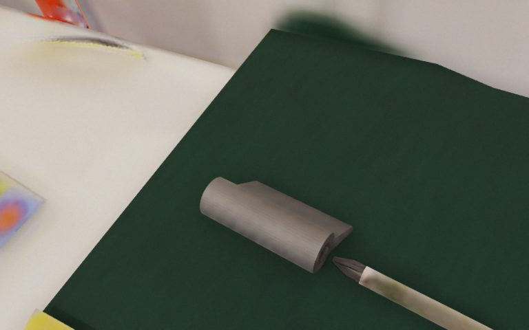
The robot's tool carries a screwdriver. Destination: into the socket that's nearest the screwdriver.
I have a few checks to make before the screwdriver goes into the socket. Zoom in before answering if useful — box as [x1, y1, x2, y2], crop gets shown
[300, 220, 410, 330]
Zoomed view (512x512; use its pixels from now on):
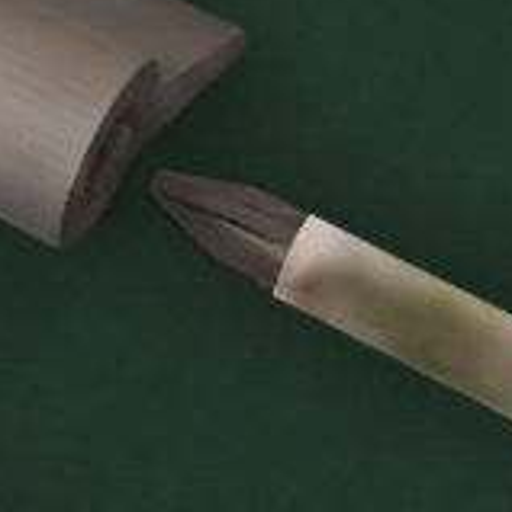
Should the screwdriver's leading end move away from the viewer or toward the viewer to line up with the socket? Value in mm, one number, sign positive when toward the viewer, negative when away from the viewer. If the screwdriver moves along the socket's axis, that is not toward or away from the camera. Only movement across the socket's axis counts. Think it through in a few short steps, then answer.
Leading end at (152, 184), socket at (110, 154)
Gap along the axis ≈ 3.1 mm
Pushed straight in, it lands at (111, 162)
Its miss has a component of 4.7 px away from the viewer
Scale that way ≈ 3.06 px/mm
Offset = 4.7 / 3.06 = 1.5 mm
Answer: +1.5
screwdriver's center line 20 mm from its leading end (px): (440, 326)
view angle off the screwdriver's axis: 81°
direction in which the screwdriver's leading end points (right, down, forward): [-0.85, -0.38, 0.37]
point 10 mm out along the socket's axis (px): (247, 225)
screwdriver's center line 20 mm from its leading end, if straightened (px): (438, 331)
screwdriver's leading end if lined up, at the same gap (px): (152, 176)
